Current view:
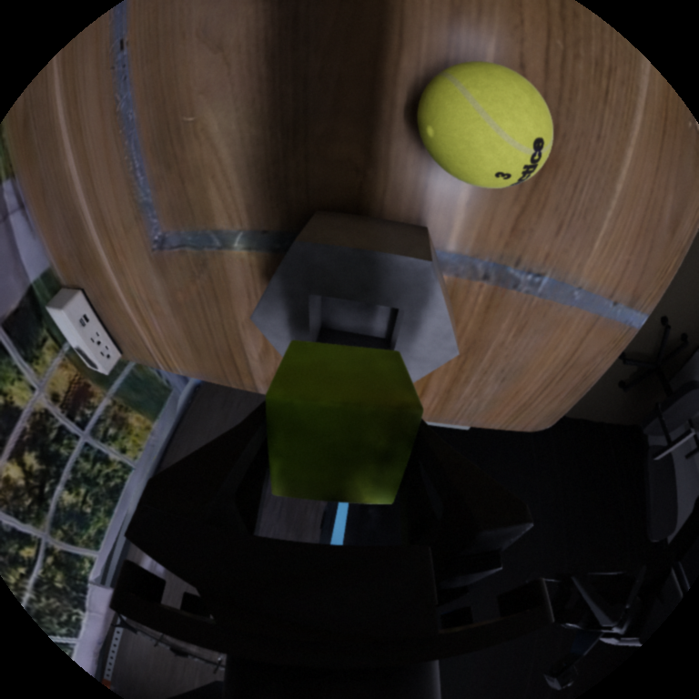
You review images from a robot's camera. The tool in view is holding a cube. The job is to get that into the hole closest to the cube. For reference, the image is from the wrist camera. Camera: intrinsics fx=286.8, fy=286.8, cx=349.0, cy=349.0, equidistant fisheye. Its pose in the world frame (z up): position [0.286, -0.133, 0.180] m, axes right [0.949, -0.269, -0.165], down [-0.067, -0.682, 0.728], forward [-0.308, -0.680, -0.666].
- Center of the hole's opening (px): (352, 335)
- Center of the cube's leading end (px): (340, 391)
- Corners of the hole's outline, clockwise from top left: (308, 294), (405, 309), (388, 370), (310, 356)
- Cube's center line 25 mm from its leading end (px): (339, 419)
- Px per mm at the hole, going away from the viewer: 1.1
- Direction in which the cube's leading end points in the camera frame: [-0.01, -0.39, 0.92]
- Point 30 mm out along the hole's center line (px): (344, 371)
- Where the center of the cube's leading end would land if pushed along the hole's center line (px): (353, 334)
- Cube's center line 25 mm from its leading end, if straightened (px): (331, 432)
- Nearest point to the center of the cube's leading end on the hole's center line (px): (339, 392)

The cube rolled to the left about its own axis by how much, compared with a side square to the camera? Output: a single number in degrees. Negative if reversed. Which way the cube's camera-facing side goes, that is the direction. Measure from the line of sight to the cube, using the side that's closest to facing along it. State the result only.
-4

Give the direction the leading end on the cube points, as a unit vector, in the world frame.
[-0.27, -0.36, -0.89]

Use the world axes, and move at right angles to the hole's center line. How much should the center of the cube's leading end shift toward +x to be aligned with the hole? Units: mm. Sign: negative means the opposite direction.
-0.7

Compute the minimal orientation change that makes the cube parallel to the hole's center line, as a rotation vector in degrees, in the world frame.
[21, -16, 0]

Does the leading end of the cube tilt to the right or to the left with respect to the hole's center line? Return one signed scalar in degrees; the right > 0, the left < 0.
-6

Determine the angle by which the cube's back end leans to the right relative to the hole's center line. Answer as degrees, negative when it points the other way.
6

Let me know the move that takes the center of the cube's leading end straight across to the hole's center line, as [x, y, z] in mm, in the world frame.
[-0.7, -0.8, 0.0]

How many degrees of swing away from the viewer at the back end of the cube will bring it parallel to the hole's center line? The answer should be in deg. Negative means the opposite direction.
26

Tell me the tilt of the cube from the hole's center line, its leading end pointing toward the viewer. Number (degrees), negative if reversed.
-26
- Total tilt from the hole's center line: 27 degrees
